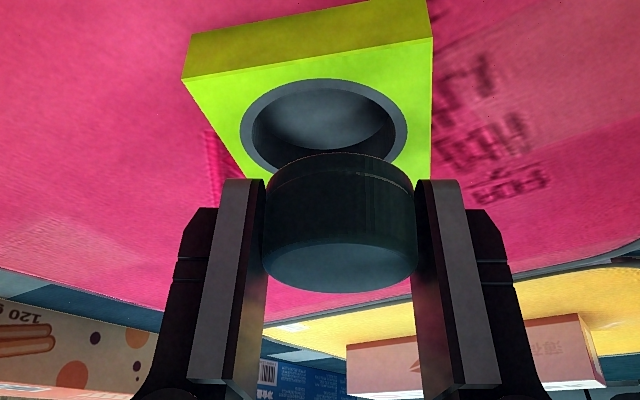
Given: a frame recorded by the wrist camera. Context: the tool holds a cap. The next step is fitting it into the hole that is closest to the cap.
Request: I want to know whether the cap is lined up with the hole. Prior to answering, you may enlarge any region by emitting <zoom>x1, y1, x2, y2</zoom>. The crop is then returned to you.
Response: <zoom>160, 10, 500, 350</zoom>
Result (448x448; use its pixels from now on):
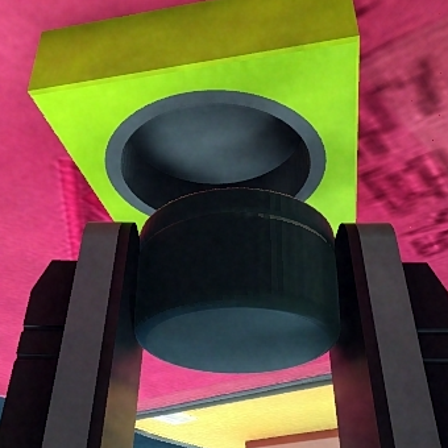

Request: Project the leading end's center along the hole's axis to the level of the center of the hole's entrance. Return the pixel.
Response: (234, 156)

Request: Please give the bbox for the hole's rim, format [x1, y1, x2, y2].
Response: [120, 103, 310, 222]

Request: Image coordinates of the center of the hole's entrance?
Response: (215, 171)

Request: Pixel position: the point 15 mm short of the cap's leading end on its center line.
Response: (236, 328)

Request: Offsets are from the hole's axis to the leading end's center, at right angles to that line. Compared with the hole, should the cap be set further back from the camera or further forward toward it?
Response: Further back

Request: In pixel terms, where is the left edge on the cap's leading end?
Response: (140, 243)

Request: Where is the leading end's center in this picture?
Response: (236, 243)

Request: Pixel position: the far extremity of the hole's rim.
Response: (216, 223)

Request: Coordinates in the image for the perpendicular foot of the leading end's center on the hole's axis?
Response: (215, 257)
